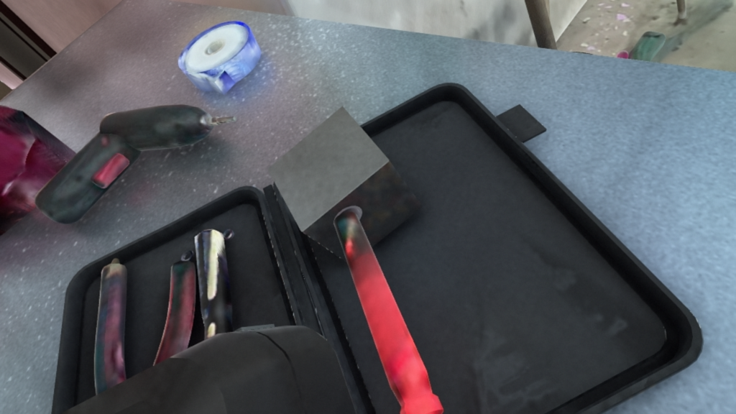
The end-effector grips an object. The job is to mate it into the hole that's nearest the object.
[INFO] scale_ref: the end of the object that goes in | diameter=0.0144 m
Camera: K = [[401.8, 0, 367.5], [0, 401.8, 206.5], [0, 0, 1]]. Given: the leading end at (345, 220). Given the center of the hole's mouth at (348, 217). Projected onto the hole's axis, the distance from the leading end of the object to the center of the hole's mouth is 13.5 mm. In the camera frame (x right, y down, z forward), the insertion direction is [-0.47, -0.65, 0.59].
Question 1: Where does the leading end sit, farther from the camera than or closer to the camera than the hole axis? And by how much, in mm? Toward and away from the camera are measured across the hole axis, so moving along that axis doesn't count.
Closer, 18 mm

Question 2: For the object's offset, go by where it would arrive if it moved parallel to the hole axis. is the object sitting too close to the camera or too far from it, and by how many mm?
too close to the camera, 18 mm

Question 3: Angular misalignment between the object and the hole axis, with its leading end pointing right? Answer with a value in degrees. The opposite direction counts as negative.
9

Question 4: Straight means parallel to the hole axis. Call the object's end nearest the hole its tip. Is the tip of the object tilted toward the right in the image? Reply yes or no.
yes

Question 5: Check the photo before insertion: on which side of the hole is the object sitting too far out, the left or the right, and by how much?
The left, 2 mm
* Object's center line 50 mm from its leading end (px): (378, 302)
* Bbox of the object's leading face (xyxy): [333, 211, 357, 228]
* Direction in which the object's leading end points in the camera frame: [-0.33, -0.73, 0.60]
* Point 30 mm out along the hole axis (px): (372, 255)
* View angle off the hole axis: 53°
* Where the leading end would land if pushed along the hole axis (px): (334, 203)
